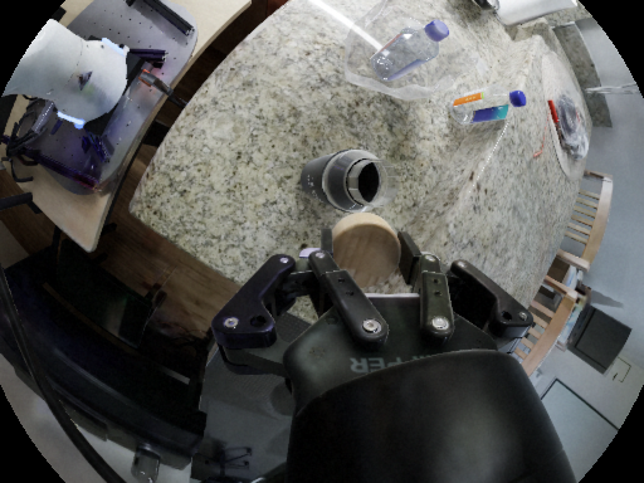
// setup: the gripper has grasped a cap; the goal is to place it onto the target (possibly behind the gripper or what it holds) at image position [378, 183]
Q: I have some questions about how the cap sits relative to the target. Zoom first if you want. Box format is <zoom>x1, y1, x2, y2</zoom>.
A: <zoom>200, 120, 470, 390</zoom>
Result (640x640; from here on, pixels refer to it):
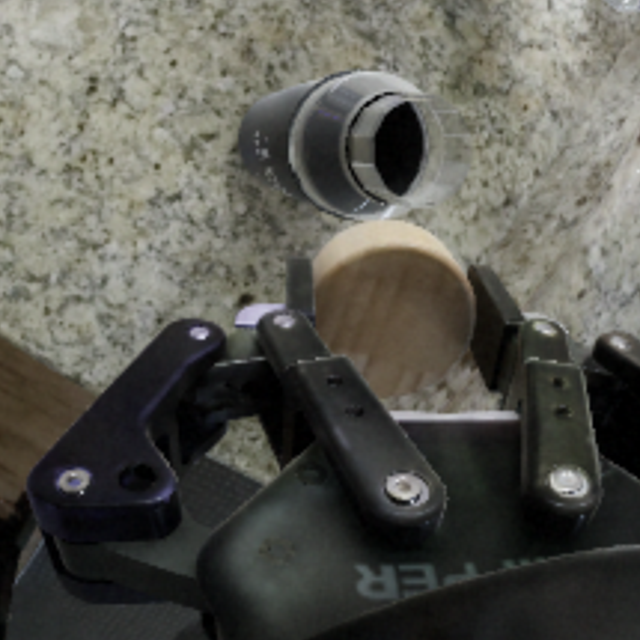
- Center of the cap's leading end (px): (382, 294)
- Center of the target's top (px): (422, 150)
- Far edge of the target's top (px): (469, 170)
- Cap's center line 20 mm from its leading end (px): (391, 322)
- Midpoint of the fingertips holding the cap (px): (385, 286)
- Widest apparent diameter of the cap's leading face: 155 px
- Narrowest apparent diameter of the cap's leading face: 141 px
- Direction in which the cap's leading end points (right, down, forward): [0.01, -0.39, 0.92]
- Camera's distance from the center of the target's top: 21.2 cm
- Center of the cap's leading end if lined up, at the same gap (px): (462, 154)
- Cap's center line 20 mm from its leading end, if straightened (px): (408, 313)
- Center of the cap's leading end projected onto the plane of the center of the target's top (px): (352, 272)
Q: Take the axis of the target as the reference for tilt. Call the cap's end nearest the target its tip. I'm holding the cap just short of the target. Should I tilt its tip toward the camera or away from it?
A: Toward the camera.
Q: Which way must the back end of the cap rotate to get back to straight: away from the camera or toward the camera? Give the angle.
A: Away from the camera, 10.8°
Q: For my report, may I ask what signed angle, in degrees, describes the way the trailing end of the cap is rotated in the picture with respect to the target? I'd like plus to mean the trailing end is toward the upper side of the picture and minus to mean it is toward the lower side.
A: -11.3°
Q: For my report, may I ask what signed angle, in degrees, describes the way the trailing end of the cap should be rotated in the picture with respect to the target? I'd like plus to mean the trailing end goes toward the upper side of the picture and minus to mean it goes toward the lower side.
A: +11.3°
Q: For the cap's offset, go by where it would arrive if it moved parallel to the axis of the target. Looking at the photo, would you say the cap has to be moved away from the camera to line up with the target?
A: Yes
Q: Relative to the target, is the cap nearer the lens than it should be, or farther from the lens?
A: Nearer
